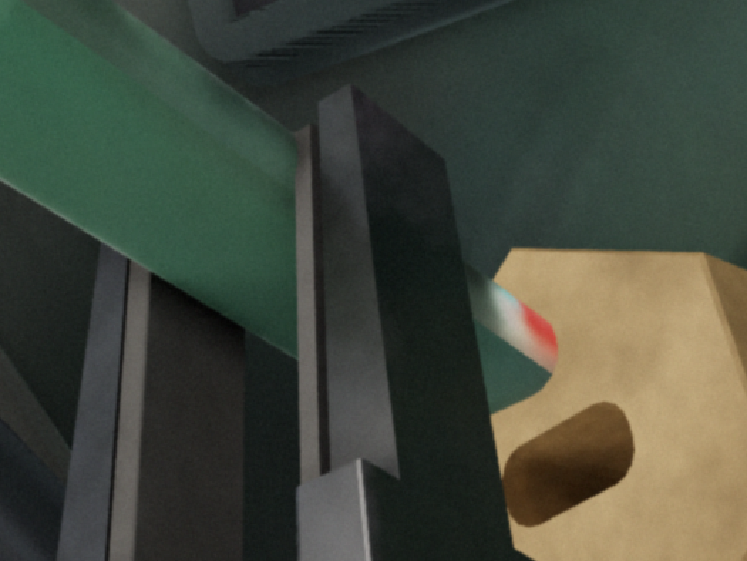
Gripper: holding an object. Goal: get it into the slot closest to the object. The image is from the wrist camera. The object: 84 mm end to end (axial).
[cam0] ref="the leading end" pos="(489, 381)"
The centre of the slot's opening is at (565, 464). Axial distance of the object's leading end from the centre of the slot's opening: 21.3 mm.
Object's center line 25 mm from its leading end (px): (354, 291)
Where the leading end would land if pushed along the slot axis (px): (604, 414)

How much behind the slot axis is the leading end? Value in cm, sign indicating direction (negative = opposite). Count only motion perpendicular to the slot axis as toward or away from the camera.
-0.43

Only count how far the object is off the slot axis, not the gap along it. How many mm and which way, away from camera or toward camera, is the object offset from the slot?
4.3 mm toward the camera.

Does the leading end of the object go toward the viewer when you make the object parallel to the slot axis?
Yes

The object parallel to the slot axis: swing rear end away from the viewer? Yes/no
Yes

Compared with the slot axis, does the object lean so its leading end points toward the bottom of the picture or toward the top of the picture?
Down

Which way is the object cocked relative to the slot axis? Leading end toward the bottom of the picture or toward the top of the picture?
Down
